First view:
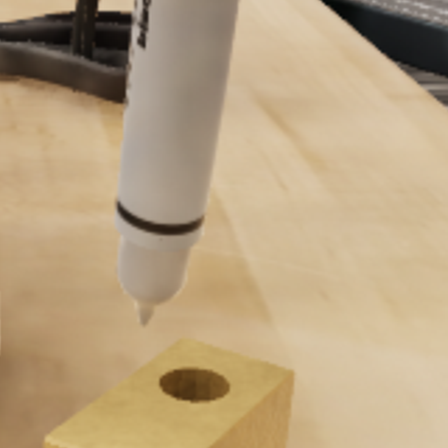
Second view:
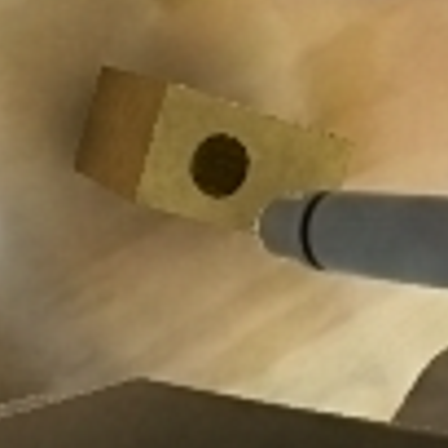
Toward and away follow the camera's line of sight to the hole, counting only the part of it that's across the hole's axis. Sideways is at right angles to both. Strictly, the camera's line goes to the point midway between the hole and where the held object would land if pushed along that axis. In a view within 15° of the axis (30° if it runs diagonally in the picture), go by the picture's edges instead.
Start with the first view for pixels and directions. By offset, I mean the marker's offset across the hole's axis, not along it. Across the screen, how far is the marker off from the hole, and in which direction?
7.0 mm to the left
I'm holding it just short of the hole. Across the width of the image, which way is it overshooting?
To the left.
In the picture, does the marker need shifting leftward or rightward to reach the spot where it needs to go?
It needs shifting rightward.
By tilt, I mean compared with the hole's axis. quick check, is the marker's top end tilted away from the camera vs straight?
no
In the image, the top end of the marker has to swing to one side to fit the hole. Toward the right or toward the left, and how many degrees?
Toward the left, 5.0°
